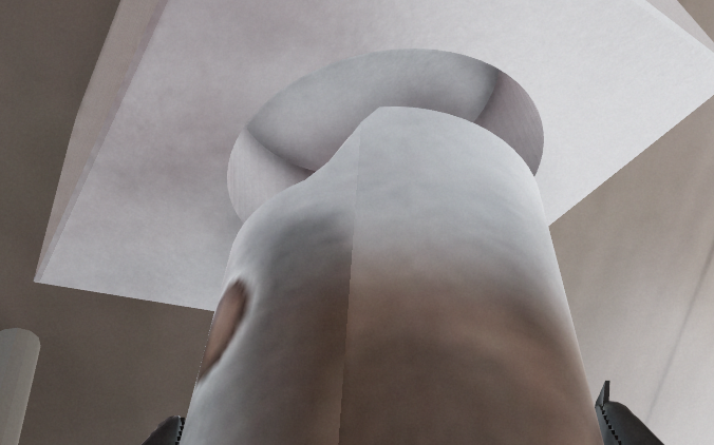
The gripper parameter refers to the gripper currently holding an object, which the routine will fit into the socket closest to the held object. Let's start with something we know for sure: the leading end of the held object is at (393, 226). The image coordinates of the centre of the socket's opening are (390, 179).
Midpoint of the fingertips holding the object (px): (393, 433)
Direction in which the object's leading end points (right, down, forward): [0.00, -0.69, 0.72]
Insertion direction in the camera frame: [-0.18, -0.75, 0.63]
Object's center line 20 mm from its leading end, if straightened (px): (410, 307)
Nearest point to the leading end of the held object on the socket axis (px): (396, 205)
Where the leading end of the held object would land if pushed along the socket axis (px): (387, 201)
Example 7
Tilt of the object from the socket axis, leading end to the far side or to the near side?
Far side
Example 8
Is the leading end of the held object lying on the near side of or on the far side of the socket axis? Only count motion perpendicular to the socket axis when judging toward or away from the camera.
Far side
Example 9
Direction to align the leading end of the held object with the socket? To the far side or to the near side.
Near side
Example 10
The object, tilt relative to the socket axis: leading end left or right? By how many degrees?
9° right
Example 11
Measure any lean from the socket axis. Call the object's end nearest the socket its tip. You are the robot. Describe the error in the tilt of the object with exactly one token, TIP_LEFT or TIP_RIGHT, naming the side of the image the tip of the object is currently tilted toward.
TIP_RIGHT
